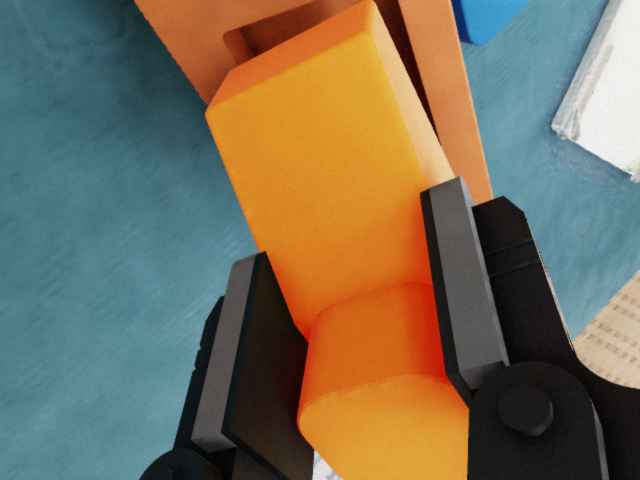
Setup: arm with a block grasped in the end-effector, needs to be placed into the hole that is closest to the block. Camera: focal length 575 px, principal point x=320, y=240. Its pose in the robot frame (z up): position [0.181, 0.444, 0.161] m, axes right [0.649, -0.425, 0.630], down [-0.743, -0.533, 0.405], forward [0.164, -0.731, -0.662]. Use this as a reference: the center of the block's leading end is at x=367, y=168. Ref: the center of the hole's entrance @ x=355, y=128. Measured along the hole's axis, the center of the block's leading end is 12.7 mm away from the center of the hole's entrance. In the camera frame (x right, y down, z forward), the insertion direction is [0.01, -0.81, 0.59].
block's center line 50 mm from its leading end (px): x=354, y=339
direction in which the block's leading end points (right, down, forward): [0.11, -0.61, 0.78]
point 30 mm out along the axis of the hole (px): x=360, y=232
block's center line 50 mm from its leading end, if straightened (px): x=380, y=388
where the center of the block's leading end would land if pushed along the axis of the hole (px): x=365, y=127
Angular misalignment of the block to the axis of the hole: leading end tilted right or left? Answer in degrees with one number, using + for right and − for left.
+4
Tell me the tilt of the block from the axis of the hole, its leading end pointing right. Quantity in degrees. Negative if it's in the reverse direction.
+4
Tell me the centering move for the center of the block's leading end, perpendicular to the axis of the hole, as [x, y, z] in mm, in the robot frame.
[-1.5, 0.7, -1.5]
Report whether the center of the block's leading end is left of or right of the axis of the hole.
right
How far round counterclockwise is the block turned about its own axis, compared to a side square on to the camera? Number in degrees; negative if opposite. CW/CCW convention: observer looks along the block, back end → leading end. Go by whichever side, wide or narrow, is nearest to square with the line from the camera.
+29
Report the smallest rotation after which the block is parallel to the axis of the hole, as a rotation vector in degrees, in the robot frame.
[12, -2, 12]
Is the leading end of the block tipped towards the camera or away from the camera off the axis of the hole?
away
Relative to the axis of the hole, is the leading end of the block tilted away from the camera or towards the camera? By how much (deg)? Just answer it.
away, 17 degrees
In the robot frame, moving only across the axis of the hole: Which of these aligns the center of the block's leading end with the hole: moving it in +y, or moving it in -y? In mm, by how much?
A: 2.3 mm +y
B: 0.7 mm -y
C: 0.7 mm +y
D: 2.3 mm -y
C
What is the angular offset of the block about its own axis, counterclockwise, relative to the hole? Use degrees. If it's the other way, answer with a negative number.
+8
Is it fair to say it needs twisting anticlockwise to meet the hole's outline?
No
